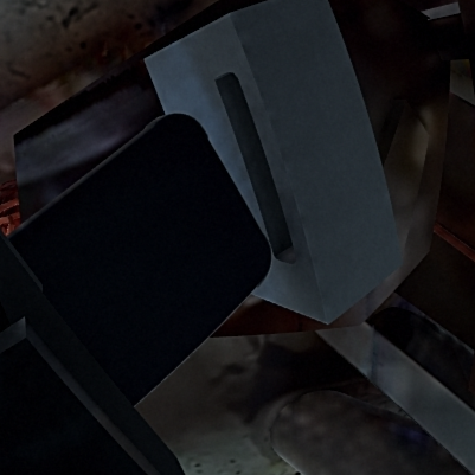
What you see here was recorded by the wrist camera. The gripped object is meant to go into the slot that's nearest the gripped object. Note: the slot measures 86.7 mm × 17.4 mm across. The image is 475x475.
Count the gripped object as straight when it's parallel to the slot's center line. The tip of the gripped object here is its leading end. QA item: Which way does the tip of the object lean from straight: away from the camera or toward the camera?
The tip leans 3° away from the camera.
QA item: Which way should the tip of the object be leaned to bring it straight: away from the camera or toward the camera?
The tip should be leaned 3° toward the camera.
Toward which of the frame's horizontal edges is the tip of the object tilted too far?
Toward the top edge
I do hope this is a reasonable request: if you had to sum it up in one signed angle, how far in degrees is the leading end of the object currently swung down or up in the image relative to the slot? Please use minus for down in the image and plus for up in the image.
+14°
